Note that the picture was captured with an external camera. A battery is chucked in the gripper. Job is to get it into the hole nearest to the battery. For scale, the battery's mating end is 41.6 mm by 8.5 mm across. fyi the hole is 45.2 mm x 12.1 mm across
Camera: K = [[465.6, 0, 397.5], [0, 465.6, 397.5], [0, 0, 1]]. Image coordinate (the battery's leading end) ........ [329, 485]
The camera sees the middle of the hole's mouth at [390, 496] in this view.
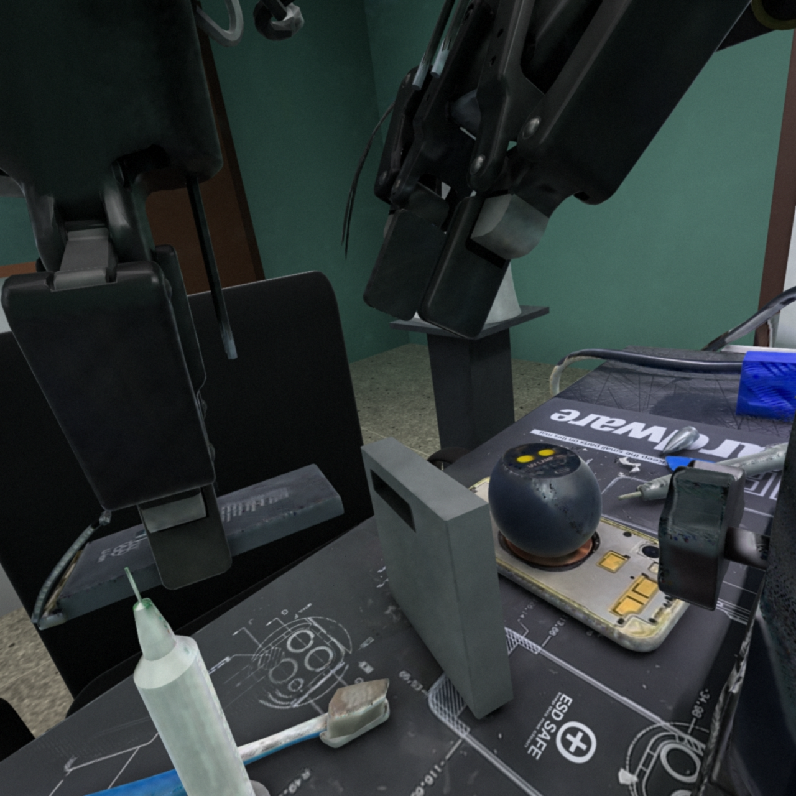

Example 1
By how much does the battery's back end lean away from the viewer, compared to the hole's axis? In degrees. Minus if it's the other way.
0

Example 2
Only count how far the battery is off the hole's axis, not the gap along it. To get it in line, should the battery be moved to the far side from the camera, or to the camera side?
To the far side from the camera, 13 mm.

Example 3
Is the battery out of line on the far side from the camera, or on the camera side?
On the camera side, 13 mm.

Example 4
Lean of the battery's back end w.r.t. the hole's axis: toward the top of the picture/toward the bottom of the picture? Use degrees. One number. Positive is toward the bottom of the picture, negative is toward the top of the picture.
1

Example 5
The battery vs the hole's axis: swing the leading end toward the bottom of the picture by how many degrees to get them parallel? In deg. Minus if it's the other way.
1

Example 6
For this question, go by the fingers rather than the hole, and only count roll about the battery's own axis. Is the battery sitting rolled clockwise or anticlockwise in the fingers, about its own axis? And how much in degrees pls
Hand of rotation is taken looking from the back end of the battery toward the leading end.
Anticlockwise, 5 deg
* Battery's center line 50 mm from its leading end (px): [205, 529]
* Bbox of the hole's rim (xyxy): [370, 468, 414, 530]
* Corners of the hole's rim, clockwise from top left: [370, 468], [409, 505], [414, 530], [374, 490]
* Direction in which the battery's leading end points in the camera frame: [0.90, -0.28, 0.35]
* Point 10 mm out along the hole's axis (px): [370, 504]

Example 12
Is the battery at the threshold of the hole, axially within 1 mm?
No
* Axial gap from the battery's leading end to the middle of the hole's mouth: 27 mm
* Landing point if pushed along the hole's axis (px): [388, 464]
